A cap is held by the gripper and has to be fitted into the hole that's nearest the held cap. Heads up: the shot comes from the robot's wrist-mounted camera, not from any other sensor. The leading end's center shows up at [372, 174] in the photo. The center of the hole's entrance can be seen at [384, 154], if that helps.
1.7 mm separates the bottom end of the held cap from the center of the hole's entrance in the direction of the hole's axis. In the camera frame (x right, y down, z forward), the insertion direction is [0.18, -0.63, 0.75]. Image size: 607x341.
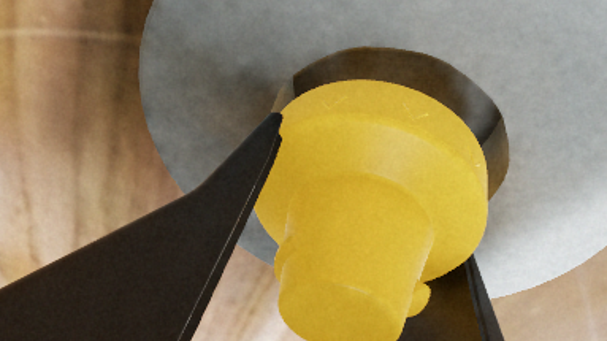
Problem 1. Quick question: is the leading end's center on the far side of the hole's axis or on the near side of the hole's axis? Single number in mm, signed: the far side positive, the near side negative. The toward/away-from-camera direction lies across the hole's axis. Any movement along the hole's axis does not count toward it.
3.8
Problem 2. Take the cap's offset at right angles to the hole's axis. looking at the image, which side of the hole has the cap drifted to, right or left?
left
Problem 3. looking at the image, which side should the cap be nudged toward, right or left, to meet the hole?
right
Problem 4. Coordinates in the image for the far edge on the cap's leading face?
[358, 244]
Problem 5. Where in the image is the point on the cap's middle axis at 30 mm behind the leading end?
[339, 317]
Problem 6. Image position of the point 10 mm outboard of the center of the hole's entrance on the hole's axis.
[376, 192]
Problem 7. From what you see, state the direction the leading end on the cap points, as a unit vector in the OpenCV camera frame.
[0.19, -0.63, 0.75]
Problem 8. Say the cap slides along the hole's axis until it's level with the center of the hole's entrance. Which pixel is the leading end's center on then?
[374, 168]
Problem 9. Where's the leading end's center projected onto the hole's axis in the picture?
[382, 160]
